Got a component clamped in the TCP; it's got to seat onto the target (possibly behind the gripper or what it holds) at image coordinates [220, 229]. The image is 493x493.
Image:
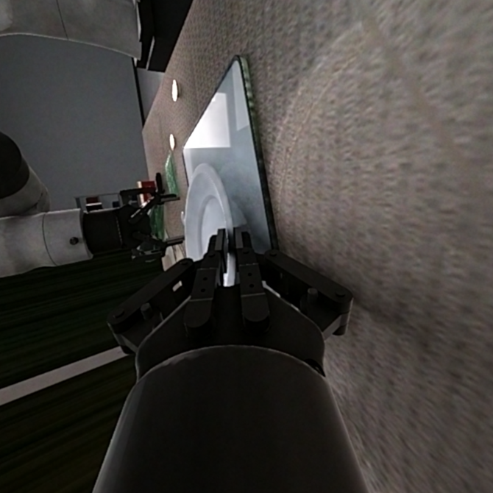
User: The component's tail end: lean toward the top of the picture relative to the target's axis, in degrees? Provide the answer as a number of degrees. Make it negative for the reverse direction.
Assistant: 7
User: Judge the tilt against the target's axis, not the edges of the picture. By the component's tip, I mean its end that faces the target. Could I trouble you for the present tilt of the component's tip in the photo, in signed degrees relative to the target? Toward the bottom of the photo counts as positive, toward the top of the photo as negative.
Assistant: +7°
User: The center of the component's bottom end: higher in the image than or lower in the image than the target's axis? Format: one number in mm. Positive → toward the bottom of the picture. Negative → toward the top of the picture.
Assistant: 13
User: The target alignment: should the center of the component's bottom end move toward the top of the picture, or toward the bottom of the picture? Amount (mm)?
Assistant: up, 13 mm
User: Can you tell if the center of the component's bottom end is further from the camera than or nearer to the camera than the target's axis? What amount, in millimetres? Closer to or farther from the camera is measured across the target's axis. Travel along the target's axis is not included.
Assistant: Can't tell exactly from this view: probably between 8 mm nearer and 7 mm further. A closer look or another angle would help.
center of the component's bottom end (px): (213, 241)
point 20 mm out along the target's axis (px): (206, 232)
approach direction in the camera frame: [0.88, -0.16, 0.44]
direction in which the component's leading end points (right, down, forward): [0.90, -0.04, 0.44]
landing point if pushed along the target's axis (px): (224, 238)
